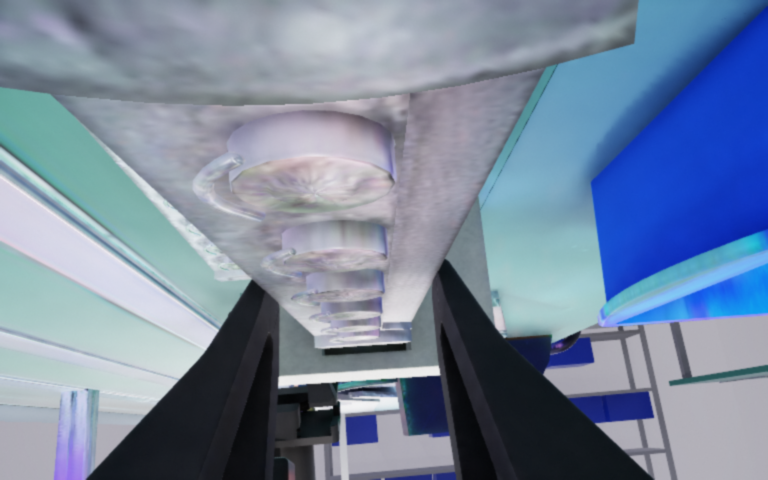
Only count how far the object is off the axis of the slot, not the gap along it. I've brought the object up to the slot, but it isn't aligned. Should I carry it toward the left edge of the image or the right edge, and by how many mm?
The right edge, 1.7 mm
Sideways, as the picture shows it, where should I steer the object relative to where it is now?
Further right
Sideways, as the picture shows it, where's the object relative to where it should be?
Too far left
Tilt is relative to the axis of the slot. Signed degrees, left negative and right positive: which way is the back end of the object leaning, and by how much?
-1.9°
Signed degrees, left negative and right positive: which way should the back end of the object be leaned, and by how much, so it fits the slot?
+1.9°
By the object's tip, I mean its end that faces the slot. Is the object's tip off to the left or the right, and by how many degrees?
The right, 1.9°
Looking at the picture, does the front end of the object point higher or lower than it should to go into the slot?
higher
